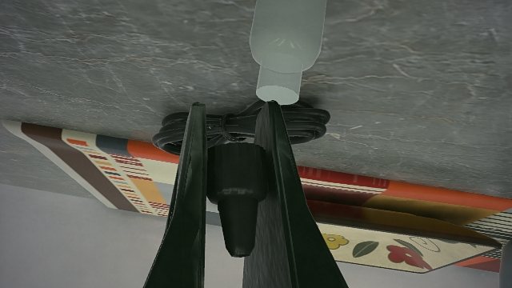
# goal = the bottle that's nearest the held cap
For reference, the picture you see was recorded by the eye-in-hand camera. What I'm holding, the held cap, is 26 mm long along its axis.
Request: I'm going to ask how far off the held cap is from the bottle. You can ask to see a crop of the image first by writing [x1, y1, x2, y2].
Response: [120, 0, 400, 280]
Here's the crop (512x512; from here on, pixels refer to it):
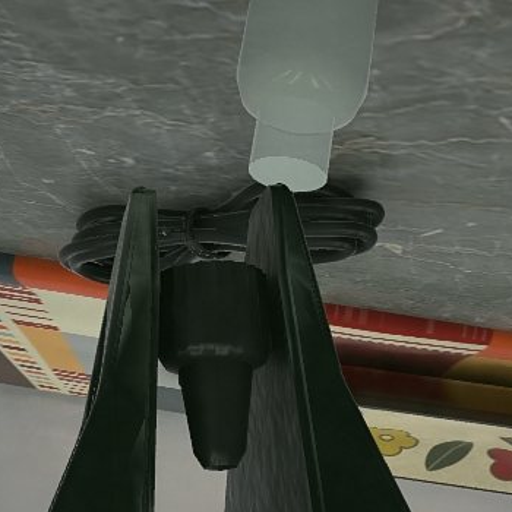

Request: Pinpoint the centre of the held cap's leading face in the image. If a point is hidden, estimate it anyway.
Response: (211,279)

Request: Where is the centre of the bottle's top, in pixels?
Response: (287,174)

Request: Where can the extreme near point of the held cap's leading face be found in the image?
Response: (212,259)

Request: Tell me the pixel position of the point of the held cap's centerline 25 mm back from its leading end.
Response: (220,463)

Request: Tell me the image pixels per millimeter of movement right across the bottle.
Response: 6.8

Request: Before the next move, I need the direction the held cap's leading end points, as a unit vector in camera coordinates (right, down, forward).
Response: [-0.06, -0.93, 0.36]

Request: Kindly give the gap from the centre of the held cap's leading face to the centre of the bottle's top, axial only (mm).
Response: 18.9 mm

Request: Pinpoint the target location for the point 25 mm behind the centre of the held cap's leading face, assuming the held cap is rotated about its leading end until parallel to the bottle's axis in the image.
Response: (179,462)

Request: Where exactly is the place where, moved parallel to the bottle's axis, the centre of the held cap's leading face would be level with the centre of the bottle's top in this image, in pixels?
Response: (232,157)

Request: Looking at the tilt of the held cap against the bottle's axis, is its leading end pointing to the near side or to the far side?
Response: far side

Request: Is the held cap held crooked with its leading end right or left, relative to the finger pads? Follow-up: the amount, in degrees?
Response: right, 0.9°

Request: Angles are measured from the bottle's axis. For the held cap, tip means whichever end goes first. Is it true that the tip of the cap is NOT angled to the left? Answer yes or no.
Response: no

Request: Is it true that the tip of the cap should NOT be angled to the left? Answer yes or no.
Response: yes

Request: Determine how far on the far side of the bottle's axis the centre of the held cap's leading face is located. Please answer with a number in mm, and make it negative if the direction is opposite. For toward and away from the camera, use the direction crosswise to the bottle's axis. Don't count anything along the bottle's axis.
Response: -2.9

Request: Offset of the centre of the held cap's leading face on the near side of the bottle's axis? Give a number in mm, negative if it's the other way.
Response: 2.9

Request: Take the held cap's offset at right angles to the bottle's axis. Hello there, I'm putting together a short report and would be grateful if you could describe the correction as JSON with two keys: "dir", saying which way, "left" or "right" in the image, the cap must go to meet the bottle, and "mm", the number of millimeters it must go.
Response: {"dir": "right", "mm": 8.4}

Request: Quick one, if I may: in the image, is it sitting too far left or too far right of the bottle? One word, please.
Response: left

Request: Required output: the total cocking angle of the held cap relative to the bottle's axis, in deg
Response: 12.3°
